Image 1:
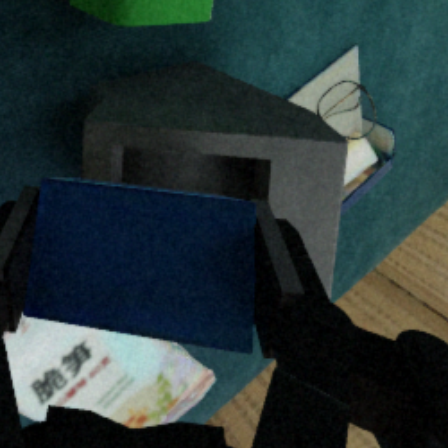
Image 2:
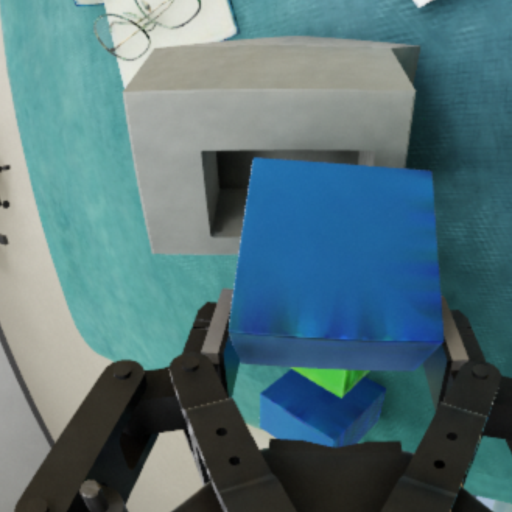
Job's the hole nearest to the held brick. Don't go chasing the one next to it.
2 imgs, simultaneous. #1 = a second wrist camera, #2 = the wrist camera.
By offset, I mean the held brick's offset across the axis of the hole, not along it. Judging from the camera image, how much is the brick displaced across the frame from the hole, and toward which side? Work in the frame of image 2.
19.9 mm toward the right

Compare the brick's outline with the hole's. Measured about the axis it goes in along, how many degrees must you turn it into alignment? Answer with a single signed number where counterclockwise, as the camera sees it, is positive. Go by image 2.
+2 degrees

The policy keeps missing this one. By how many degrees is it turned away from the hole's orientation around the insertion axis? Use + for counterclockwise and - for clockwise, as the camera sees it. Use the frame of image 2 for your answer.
-2°

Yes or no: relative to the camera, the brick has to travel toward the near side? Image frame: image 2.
No

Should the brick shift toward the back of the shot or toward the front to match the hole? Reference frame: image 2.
Toward the back

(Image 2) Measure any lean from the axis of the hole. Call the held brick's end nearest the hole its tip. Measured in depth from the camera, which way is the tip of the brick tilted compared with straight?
Toward the camera

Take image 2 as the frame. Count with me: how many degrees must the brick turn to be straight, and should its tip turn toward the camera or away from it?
22 degrees, away from the camera.

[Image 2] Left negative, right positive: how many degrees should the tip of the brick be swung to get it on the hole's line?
-7°

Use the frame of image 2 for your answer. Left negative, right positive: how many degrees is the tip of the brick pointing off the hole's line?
7°
